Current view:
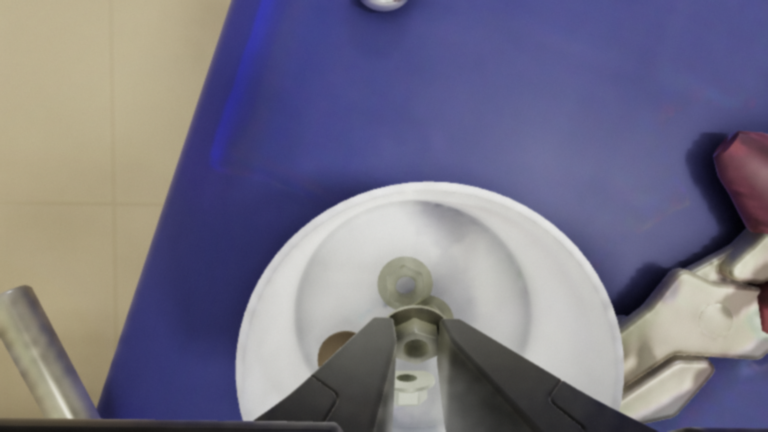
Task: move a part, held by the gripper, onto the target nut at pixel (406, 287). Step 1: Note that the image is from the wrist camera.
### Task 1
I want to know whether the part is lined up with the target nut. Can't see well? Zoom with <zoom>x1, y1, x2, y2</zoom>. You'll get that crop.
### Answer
<zoom>330, 240, 480, 390</zoom>
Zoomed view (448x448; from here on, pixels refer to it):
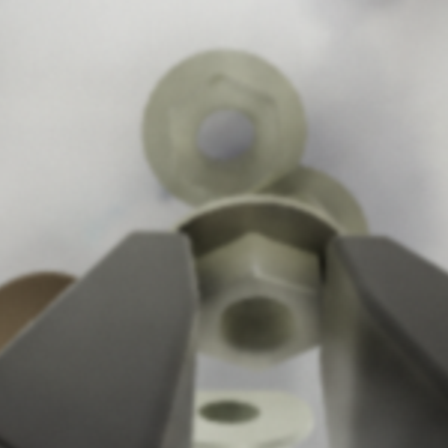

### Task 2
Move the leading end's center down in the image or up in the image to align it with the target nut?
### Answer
up

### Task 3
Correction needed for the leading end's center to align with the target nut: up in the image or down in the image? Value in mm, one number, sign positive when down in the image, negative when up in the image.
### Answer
-5

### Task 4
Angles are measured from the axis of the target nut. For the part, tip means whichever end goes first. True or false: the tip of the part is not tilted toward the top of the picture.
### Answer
False

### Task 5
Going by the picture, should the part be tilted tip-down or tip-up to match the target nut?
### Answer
tip-down
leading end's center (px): (252, 266)
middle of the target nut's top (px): (228, 141)

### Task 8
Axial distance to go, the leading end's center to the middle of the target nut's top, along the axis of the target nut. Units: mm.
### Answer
Can't tell exactly when looking along the axis: roughly 11 to 25 mm. A look from the side would settle it.
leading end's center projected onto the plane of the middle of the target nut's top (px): (234, 204)
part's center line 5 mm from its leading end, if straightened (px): (258, 286)
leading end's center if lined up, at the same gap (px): (245, 192)
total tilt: 31°
